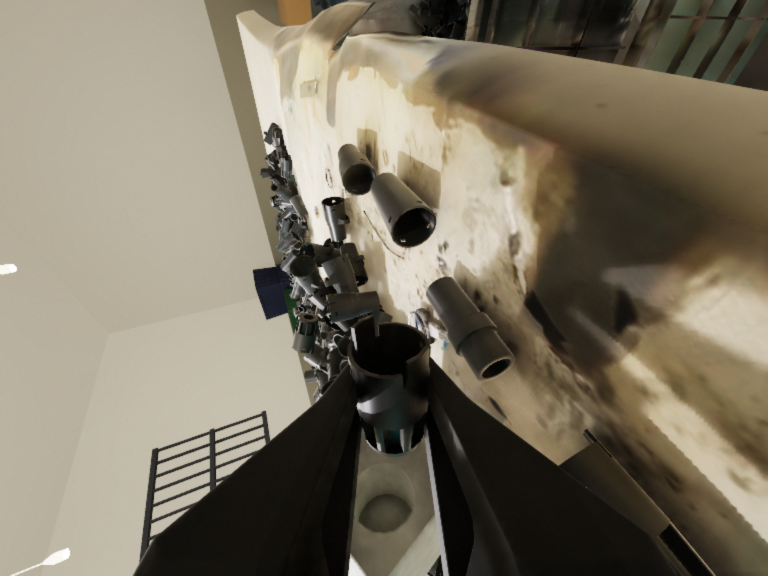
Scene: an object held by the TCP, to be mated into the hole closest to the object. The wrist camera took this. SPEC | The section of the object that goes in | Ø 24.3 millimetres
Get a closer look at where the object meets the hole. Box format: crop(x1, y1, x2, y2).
crop(210, 296, 490, 576)
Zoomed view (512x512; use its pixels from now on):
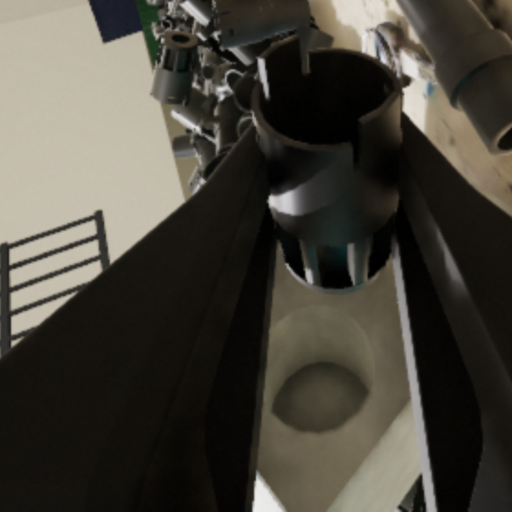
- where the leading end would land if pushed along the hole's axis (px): [343, 334]
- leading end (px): [336, 242]
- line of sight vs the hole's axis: 26°
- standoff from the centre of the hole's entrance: 32.9 mm
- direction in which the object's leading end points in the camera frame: [0.06, 0.86, 0.51]
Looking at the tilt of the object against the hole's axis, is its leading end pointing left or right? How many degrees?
0°
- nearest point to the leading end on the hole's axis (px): [304, 271]
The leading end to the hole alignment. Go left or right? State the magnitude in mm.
6.6 mm left
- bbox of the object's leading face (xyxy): [282, 197, 391, 296]
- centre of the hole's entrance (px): [315, 363]
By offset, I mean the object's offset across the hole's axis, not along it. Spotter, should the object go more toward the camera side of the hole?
Yes
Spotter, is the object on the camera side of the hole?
No
